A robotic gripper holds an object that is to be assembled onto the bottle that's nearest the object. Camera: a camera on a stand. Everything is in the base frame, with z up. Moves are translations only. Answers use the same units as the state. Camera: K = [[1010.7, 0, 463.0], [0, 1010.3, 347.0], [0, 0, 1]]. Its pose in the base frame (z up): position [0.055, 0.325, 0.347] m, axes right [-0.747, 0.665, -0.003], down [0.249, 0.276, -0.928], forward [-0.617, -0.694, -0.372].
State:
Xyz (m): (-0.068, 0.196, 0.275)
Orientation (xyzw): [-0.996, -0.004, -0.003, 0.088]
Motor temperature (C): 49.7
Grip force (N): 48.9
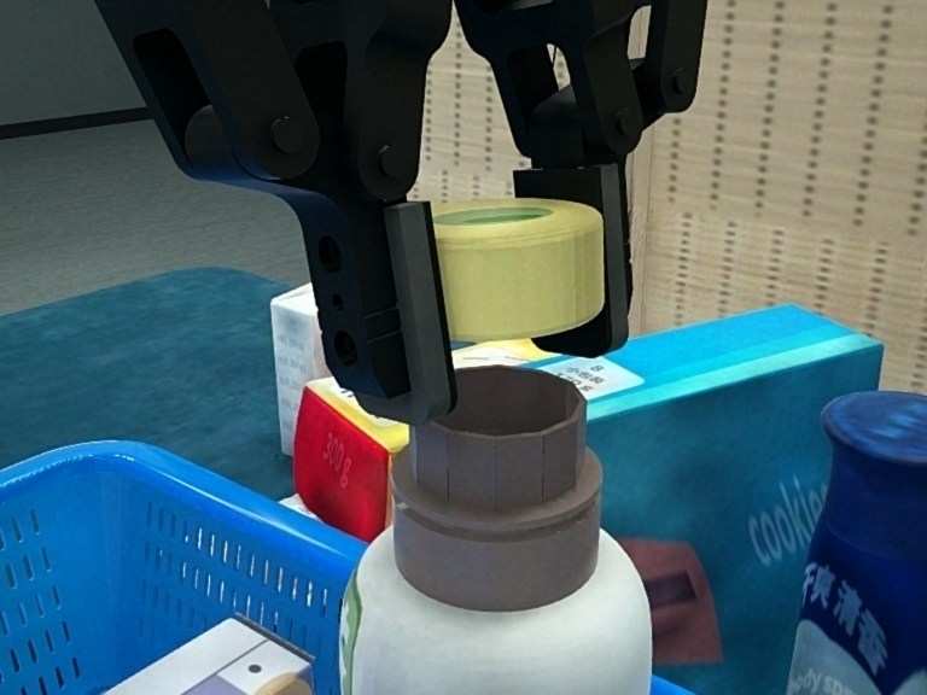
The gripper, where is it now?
(-0.068, 0.196, 0.275)
